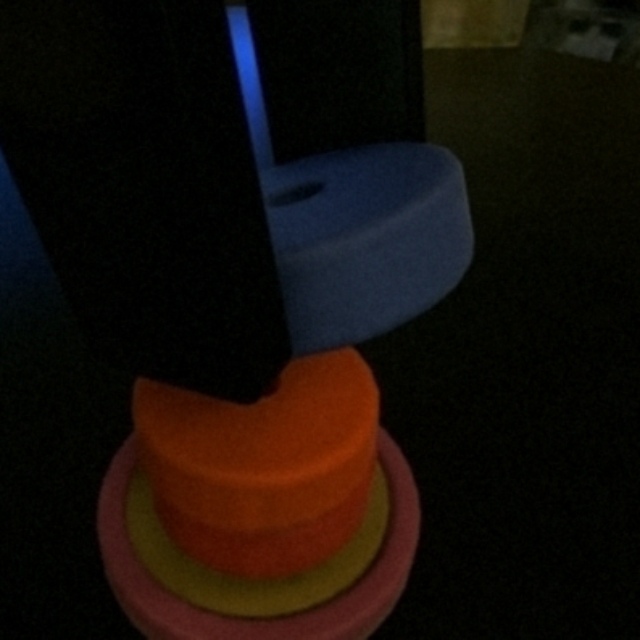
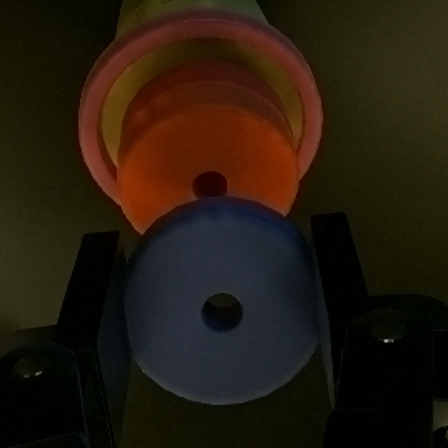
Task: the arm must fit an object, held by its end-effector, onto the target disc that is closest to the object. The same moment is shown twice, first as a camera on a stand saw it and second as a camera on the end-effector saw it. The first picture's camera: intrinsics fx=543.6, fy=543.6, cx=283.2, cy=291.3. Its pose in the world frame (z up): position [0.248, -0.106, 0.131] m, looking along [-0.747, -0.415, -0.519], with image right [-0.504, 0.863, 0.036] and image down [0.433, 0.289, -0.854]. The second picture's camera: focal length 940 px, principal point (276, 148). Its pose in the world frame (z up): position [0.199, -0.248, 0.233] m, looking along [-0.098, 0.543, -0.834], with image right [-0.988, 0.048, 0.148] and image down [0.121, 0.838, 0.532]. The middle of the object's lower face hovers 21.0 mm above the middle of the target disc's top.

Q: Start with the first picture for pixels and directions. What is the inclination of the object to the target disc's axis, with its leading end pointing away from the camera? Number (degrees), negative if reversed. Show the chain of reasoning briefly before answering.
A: If it were straight, the object would be seen about 60° from end-on
It's seen about 66° from end-on
Its rear end leans 66 - 60 = 6° farther from the camera, so its leading end points closer to the camera
Final answer: -6
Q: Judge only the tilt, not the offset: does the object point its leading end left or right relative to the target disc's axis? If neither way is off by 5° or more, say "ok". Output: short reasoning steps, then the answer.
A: Leading end at (318, 277)
10 mm back along its center line: (296, 201)
If it were straight, that would be at (324, 201)
The difference has a component of 28.4 px left
At about 8.69 px/mm, that's 28.4 / 8.69 = 3.3 mm
Its rear end leans asin(3.3 / 10) = 19° that way, so its leading end points right
Final answer: right
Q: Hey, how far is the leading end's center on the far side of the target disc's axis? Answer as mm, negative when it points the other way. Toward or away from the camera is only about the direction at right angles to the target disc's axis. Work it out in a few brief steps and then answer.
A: The first picture: leading end at (318, 277), target disc at (257, 380)
The second picture: leading end at (222, 288), target disc at (210, 187)
Let g be the gap along the axis, d the offset away from the first picture's camera, and s the offset to the right in the first picture
s ≈ 7.6 mm
In the first picture it looks 12.7 mm out along the axis: 0.76 g + 0.65 d - 0.04 s = 12.7
In the second picture it looks -0.7 mm across the axis (right is positive): 0.9 d + 0.44 s = -0.7
Solving: g = 21.0 mm, d = -4.5 mm
Final answer: -4.5
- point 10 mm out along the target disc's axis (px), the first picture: (258, 326)
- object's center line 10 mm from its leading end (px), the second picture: (222, 310)
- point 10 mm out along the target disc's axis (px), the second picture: (215, 216)
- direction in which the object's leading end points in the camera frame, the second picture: [-0.05, -0.23, 0.97]
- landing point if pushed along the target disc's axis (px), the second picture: (212, 222)
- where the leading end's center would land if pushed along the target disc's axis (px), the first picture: (308, 403)
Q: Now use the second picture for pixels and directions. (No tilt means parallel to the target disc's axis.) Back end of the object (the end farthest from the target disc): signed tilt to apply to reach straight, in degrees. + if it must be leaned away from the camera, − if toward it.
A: 19°
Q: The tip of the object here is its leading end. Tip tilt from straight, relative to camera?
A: 19° away from the camera.
